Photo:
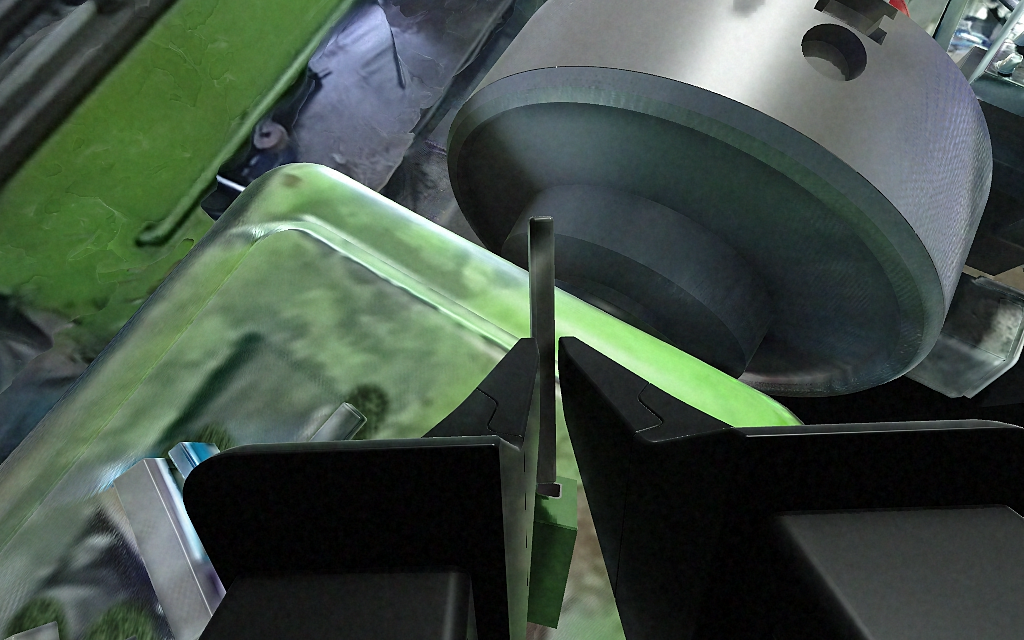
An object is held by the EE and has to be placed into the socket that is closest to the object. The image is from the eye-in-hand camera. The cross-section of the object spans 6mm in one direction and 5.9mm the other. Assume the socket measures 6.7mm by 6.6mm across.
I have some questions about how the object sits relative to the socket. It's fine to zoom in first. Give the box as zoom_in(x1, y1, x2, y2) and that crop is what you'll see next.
zoom_in(500, 360, 690, 550)
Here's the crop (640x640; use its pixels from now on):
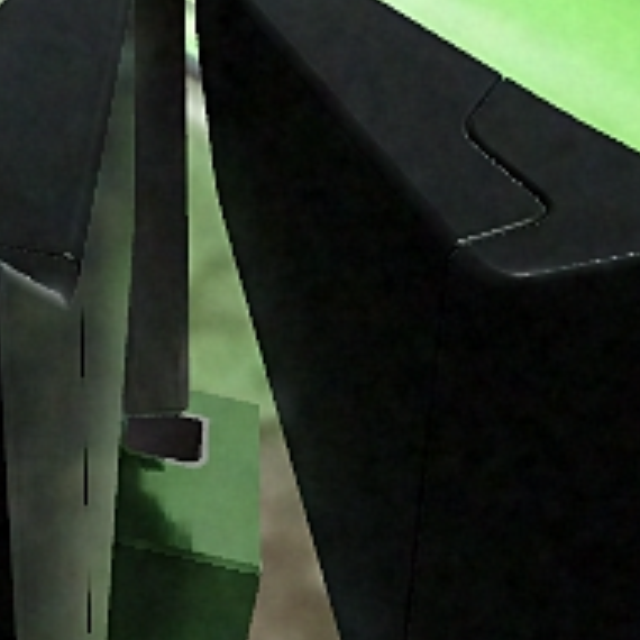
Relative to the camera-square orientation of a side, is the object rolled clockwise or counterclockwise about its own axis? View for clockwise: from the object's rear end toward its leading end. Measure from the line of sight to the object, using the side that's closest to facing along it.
Counterclockwise
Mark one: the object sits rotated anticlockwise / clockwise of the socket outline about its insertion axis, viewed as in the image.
anticlockwise
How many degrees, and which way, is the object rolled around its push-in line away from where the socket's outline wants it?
11.9° counterclockwise.
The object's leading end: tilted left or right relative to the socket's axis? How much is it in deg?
Right, 9.8 deg
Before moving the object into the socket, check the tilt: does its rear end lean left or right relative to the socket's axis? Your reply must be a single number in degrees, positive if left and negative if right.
9.8
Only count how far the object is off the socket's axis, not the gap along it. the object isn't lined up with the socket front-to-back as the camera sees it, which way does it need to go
back, away from the camera
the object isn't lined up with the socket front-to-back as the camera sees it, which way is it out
forward, toward the camera
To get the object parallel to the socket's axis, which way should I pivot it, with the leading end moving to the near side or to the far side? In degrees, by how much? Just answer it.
Near side, 2.4 deg
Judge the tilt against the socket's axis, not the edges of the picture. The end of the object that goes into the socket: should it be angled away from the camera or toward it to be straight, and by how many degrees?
Toward the camera, 2.4°
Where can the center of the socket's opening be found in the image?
(164, 434)
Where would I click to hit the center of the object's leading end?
(152, 400)
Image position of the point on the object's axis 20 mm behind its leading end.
(148, 186)
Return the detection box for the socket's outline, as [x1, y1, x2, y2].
[123, 404, 203, 465]
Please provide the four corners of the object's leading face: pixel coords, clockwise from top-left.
(113, 382), (181, 377), (192, 419), (121, 424)
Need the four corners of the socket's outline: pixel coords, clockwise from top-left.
(130, 404), (203, 420), (200, 465), (123, 448)
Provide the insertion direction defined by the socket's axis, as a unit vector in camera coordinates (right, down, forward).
[-0.14, 0.96, 0.23]
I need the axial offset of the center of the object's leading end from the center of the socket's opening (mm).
5.5 mm
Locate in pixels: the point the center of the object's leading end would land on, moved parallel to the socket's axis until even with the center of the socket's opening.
(142, 455)
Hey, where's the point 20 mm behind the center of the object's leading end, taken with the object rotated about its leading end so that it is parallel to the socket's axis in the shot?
(191, 188)
